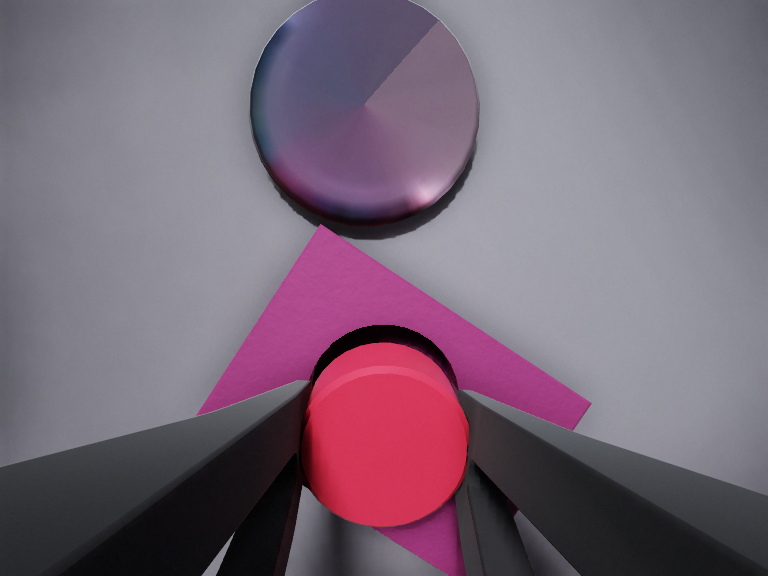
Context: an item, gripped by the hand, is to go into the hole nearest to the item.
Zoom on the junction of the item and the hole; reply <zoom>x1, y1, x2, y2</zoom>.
<zoom>220, 260, 530, 570</zoom>
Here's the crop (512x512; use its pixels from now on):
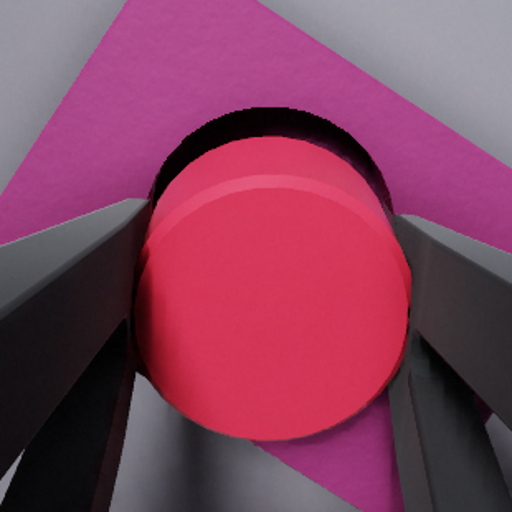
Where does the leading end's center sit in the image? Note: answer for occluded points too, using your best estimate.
(268, 254)
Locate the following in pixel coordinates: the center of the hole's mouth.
(269, 231)
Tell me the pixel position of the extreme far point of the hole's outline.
(277, 354)
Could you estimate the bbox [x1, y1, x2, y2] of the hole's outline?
[143, 106, 394, 354]
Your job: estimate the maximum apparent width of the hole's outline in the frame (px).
253 px
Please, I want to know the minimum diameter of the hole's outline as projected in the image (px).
246 px
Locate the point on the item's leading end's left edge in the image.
(145, 263)
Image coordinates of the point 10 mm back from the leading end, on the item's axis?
(270, 297)
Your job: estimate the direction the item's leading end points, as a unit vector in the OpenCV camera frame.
[-0.03, -0.16, 0.99]
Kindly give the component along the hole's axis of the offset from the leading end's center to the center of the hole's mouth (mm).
3.3 mm
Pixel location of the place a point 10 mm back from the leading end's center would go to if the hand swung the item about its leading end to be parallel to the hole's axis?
(270, 288)
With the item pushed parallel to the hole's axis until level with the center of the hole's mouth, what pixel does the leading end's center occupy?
(267, 245)
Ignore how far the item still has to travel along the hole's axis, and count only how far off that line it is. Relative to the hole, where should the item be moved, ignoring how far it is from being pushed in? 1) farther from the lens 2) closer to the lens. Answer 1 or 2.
2
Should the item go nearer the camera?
Yes
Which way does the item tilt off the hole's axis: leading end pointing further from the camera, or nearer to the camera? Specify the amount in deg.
nearer, 6°
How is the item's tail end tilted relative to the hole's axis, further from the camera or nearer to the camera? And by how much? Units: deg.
further, 6°
